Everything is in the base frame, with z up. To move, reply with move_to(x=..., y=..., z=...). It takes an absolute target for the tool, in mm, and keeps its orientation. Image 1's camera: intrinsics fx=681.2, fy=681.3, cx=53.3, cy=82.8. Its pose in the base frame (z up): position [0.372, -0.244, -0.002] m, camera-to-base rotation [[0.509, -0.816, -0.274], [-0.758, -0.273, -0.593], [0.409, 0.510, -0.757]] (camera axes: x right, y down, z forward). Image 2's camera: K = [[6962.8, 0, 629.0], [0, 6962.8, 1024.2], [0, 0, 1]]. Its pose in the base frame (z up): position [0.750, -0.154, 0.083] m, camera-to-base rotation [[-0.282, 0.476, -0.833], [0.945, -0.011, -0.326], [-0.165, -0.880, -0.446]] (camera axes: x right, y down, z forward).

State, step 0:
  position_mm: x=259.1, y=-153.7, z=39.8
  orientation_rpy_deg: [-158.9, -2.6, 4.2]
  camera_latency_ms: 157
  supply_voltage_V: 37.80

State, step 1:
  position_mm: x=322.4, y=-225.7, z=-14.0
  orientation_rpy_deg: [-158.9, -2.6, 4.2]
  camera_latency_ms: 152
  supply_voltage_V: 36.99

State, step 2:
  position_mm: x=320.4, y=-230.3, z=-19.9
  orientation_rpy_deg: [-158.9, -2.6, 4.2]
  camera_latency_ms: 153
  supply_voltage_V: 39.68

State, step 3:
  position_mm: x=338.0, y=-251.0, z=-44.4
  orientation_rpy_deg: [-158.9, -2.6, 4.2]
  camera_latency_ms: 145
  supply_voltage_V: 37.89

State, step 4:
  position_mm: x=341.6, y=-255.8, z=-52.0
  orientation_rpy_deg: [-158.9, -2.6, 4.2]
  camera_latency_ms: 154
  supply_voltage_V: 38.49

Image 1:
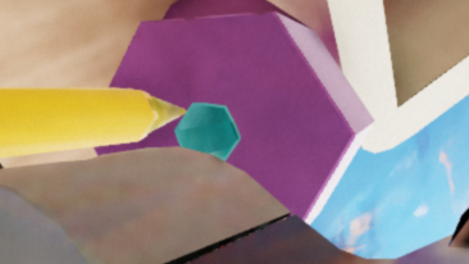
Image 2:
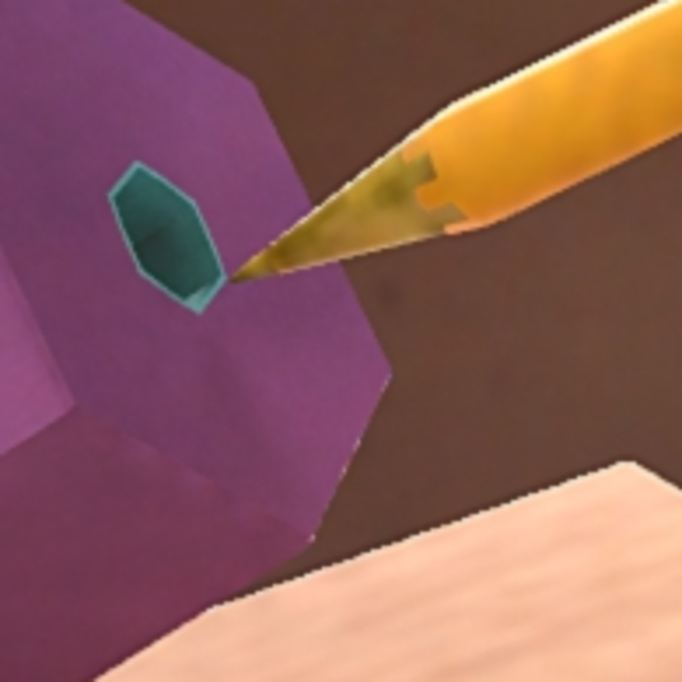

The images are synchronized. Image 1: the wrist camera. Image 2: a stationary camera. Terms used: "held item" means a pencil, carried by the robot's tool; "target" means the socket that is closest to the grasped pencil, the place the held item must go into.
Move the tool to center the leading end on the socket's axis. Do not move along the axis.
move_to(x=340.0, y=-257.9, z=-48.0)

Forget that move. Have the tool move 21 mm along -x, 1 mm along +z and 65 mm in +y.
move_to(x=320.6, y=-190.8, z=-51.0)

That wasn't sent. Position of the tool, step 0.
x=259.1, y=-153.7, z=39.8
